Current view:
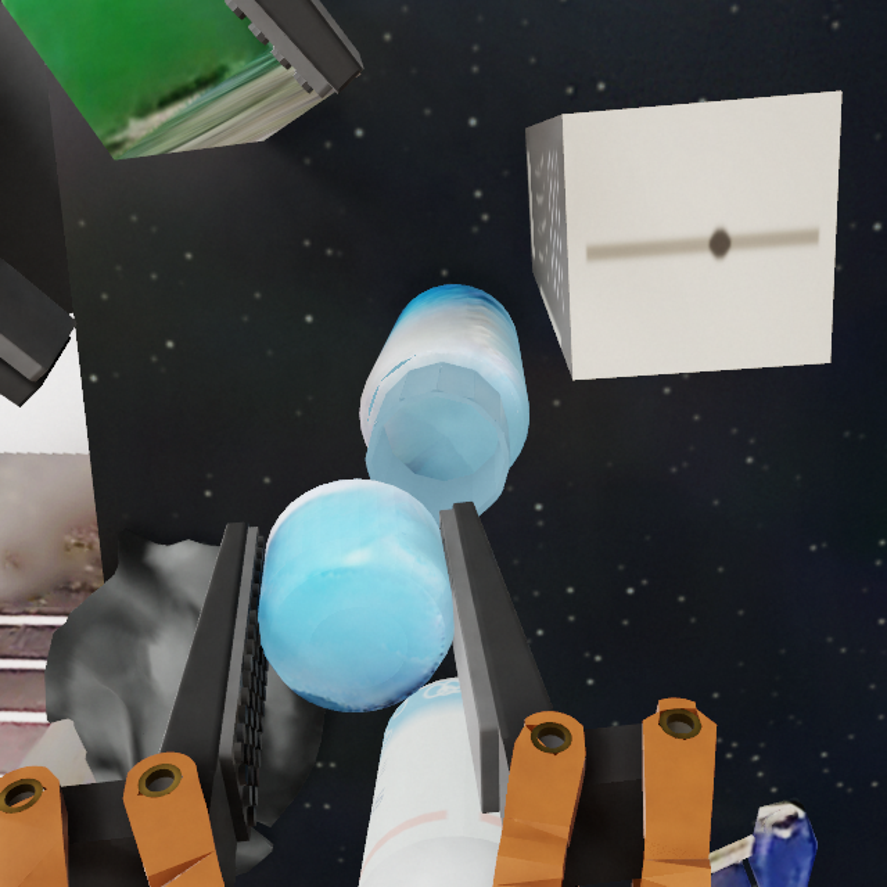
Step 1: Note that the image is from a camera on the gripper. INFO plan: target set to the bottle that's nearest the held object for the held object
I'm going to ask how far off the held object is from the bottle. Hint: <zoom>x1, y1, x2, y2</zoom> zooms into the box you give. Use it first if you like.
<zoom>120, 270, 630, 780</zoom>
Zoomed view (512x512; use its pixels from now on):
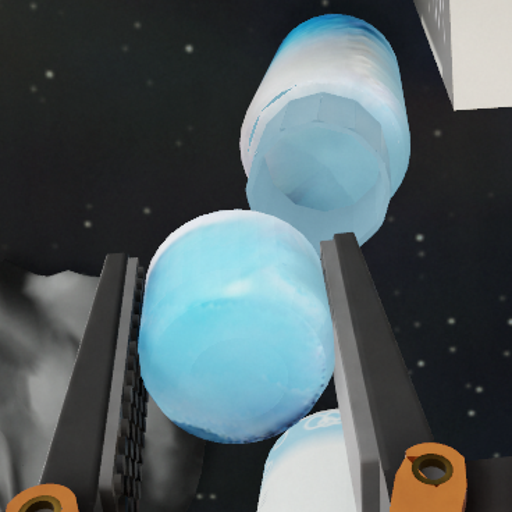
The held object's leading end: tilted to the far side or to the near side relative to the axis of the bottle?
Near side
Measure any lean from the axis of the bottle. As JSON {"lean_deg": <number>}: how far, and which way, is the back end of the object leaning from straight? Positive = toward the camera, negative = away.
{"lean_deg": -4}
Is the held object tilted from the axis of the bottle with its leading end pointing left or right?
Left
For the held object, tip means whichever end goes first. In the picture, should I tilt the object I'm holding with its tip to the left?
No
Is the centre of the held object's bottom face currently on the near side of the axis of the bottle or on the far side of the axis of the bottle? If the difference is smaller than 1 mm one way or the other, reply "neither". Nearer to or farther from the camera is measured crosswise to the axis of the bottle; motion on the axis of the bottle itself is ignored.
Far side
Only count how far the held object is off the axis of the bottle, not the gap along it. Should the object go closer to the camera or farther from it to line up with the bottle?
Closer
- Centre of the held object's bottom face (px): x=236, y=290
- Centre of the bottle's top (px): x=318, y=191
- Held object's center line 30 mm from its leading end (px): x=238, y=372
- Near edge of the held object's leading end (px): x=255, y=211
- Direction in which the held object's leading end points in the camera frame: [-0.10, -0.40, 0.91]
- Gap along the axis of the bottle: 16 mm
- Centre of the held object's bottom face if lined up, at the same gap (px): x=314, y=215
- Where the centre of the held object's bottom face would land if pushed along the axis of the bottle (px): x=245, y=262
